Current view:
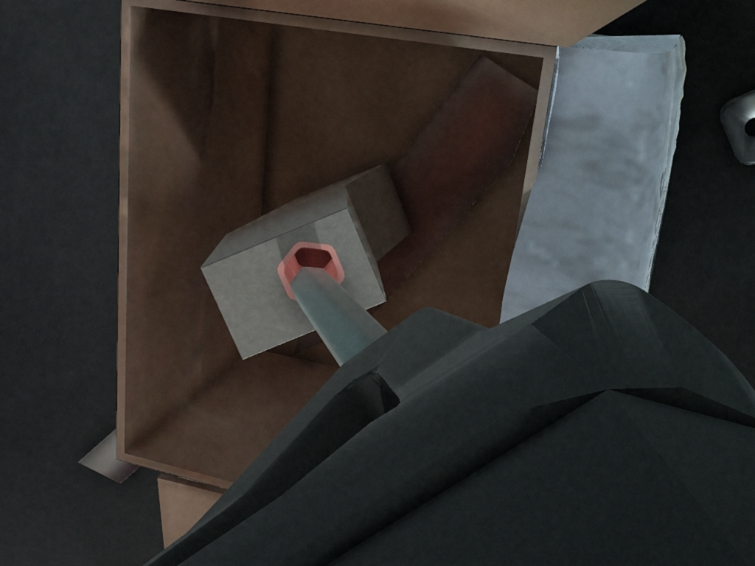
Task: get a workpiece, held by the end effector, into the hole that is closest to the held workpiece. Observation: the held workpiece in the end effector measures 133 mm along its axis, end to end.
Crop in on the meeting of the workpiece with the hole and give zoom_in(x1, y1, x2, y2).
zoom_in(260, 200, 400, 340)
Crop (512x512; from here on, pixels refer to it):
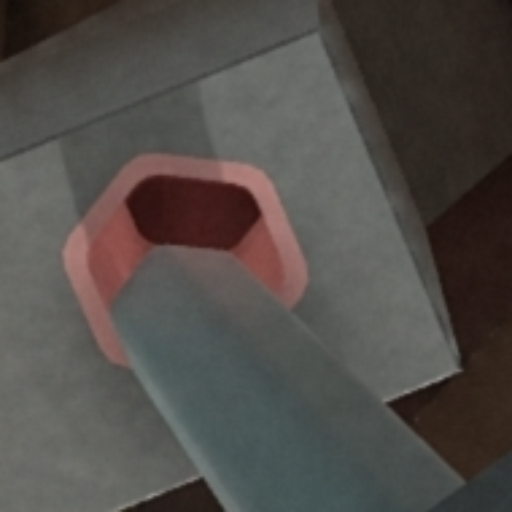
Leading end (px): [184, 314]
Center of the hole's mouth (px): [185, 266]
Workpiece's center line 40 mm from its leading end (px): [303, 458]
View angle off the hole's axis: 11°
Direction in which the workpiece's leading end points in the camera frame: [-0.20, -0.16, 0.97]
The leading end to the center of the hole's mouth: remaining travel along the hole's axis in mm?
Hard to tell when looking along the axis: roughly 0 to 18 mm. A look from the side would settle it.
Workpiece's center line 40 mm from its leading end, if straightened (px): [163, 495]
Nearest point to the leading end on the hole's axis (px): [185, 270]
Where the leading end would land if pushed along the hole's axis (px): [185, 310]
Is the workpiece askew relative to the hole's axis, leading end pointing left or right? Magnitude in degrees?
Left, 9°
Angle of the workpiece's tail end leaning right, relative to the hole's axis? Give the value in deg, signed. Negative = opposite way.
9
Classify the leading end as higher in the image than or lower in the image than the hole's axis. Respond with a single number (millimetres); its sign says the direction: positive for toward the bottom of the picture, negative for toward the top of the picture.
2.6
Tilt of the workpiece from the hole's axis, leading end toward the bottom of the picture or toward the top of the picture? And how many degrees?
Down, 2°
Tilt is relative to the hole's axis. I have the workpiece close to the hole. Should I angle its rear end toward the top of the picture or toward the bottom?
Bottom
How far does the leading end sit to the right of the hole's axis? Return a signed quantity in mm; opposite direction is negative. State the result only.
-0.1
